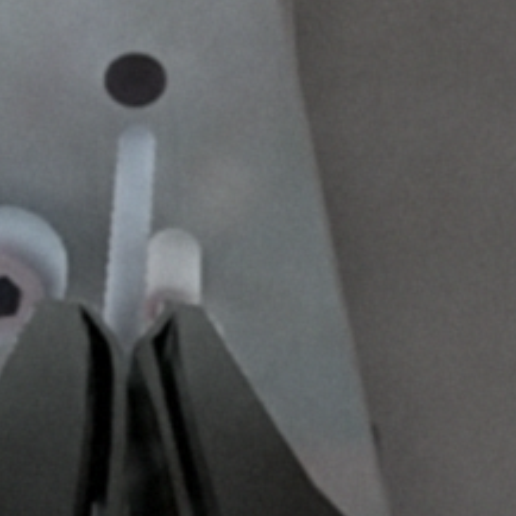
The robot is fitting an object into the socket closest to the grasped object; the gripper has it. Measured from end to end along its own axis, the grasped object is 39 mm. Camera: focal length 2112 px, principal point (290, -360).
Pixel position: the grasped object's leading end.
(137, 137)
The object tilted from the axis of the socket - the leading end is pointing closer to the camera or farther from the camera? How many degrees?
Closer, 1°
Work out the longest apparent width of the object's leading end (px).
37 px
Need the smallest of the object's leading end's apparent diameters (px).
31 px
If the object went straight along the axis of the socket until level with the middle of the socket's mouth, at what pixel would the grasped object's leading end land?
(137, 124)
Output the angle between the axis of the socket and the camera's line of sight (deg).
32°
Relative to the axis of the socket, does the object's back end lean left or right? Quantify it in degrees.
Left, 1°
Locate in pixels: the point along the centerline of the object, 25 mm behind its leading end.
(124, 308)
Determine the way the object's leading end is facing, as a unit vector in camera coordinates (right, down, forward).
[-0.03, -0.35, 0.94]
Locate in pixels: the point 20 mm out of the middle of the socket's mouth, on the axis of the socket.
(128, 205)
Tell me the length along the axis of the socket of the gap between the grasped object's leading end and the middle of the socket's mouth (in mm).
2.3 mm
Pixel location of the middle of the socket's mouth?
(135, 80)
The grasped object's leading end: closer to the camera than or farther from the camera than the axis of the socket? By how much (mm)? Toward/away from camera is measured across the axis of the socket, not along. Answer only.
Farther, 4.9 mm
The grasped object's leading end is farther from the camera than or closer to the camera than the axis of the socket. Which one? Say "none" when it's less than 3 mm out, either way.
Farther
